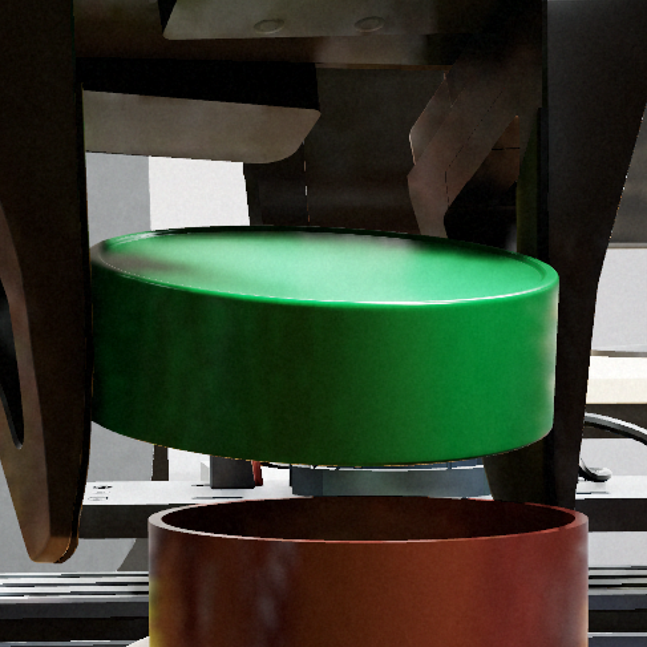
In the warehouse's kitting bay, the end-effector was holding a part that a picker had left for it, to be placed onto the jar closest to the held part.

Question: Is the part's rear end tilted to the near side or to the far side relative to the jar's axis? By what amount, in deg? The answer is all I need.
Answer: 9° to the near side

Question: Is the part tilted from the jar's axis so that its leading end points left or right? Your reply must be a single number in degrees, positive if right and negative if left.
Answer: -3

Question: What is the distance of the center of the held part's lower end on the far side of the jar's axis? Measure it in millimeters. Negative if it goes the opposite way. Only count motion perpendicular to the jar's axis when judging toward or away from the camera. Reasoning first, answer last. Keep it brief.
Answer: Leading end at (315, 409), jar at (369, 516)
Gap along the axis ≈ 13.6 mm
Pushed straight on, it lands at (316, 507)
Its miss has a component of 9.1 px to the far side
Scale that way ≈ 0.77 px/mm
Offset = 9.1 / 0.77 = 11.8 mm
Answer: +11.8
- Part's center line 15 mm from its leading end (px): (320, 303)
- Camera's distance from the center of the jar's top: 33.3 cm
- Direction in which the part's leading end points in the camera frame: [-0.05, 0.98, 0.21]
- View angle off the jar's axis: 84°
